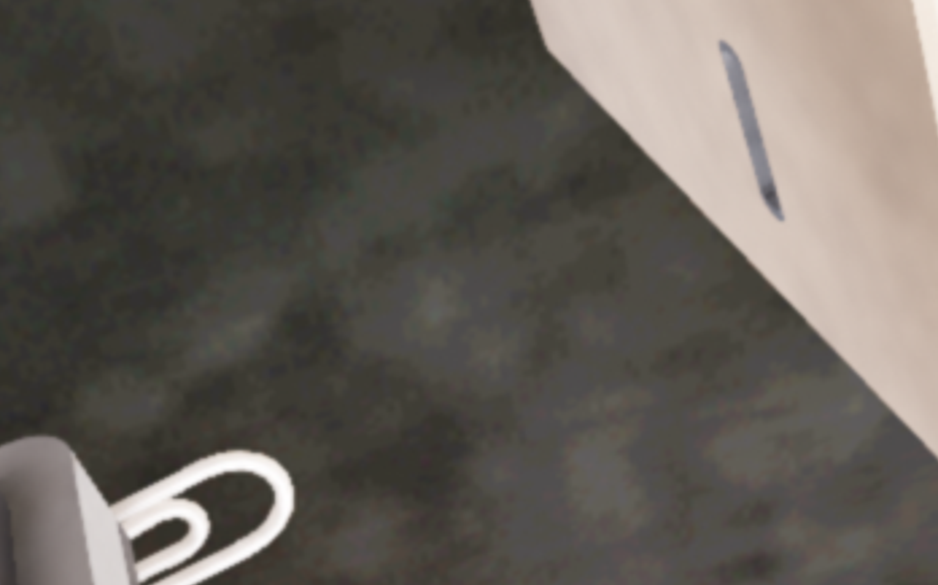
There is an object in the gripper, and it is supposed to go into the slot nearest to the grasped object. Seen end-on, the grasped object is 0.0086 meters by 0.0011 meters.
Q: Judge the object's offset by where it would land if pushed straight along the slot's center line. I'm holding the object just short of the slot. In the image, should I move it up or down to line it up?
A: up

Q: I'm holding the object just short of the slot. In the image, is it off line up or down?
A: down

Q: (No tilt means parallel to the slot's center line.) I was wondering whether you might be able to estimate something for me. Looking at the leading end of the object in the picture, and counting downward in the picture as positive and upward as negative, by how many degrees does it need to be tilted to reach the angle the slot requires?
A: +2°

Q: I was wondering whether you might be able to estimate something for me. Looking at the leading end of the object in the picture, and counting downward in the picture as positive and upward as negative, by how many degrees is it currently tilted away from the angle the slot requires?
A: -2°

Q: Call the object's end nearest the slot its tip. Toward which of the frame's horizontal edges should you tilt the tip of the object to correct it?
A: Toward the bottom edge

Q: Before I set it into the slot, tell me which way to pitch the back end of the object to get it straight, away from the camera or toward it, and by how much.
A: Away from the camera by 2°
